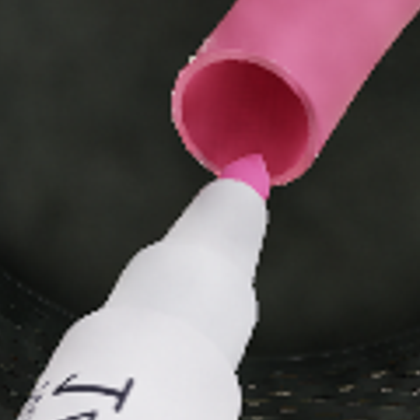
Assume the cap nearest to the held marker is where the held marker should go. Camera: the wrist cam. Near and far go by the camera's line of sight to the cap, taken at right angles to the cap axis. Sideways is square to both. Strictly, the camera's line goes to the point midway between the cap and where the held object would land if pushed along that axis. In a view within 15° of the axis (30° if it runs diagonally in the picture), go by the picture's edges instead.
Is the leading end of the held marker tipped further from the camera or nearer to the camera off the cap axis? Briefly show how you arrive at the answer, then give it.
If it were straight, the held marker would be seen about 38° from end-on
It's seen about 35° from end-on
Its rear end leans 38 - 35 = 3° nearer to the camera, so its leading end points further from the camera
So: Further
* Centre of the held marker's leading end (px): (256, 158)
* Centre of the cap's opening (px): (244, 120)
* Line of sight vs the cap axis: 37°
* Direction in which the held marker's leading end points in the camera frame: [0.29, -0.52, 0.81]
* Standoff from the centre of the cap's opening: 2.9 mm
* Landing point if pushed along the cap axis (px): (272, 136)
